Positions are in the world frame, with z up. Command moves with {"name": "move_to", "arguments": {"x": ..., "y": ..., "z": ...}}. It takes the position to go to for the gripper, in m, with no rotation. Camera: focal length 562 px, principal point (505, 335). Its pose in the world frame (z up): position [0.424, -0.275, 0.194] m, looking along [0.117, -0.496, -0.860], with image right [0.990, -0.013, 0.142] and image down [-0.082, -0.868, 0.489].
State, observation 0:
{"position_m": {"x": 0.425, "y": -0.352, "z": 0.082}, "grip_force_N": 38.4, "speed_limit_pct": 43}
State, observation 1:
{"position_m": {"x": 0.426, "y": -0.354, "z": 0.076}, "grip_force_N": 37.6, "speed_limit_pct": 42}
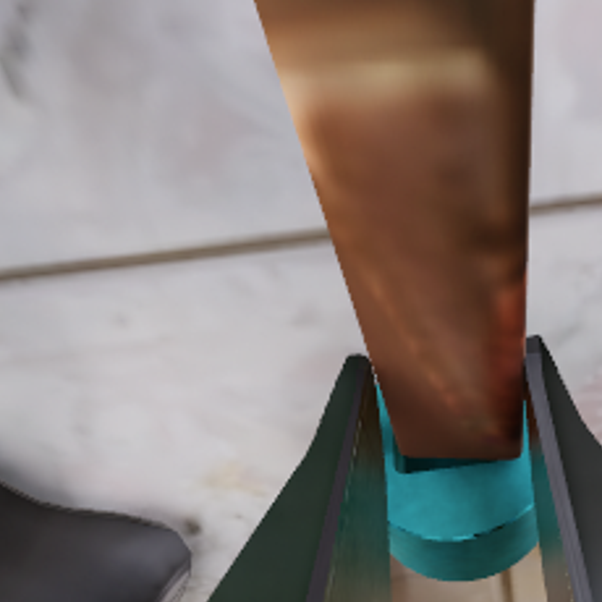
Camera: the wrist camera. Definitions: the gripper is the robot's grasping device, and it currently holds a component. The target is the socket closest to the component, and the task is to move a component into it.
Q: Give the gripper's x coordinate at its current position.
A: 0.426 m
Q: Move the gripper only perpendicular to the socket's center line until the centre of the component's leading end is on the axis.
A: {"name": "move_to", "arguments": {"x": 0.423, "y": -0.354, "z": 0.076}}
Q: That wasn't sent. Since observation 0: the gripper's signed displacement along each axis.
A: {"x": 0.001, "y": -0.002, "z": -0.006}
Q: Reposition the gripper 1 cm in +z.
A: {"name": "move_to", "arguments": {"x": 0.426, "y": -0.354, "z": 0.086}}
